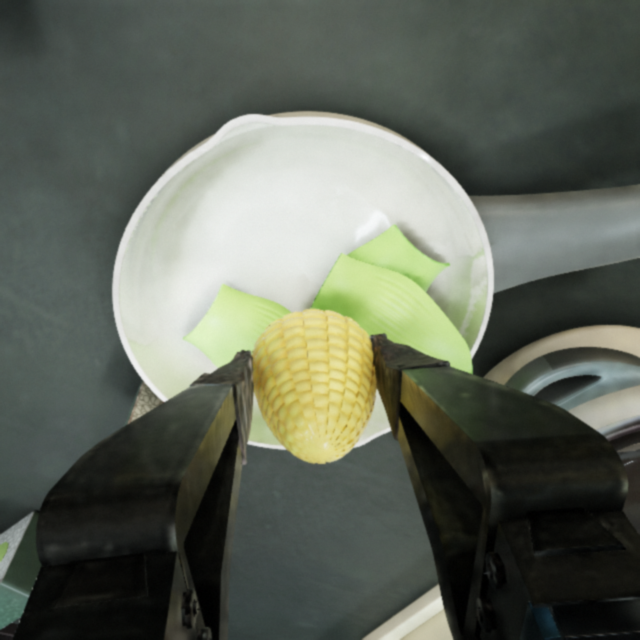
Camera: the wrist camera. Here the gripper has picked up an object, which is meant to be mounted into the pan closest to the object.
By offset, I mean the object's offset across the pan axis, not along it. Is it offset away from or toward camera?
Away

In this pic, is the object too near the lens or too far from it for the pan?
Too far

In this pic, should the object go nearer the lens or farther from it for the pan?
Nearer

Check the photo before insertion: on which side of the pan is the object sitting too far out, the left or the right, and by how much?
The right, 0.7 mm

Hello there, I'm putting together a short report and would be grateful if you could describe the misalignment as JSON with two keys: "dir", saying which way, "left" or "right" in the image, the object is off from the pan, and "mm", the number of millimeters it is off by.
{"dir": "right", "mm": 0.7}

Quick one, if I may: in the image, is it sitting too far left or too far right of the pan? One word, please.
right
